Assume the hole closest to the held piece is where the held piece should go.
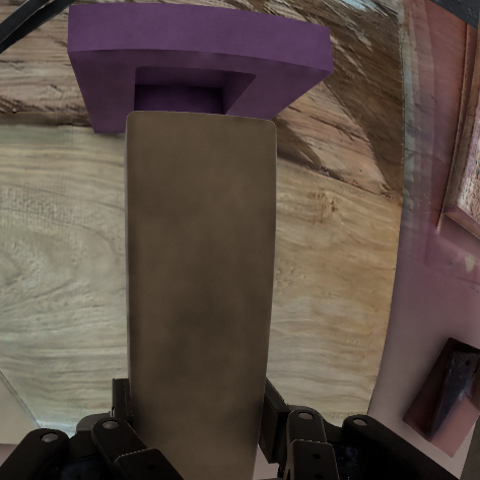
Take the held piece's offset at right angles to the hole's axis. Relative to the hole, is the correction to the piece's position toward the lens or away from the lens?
Away from the lens

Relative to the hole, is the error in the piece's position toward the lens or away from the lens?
Toward the lens
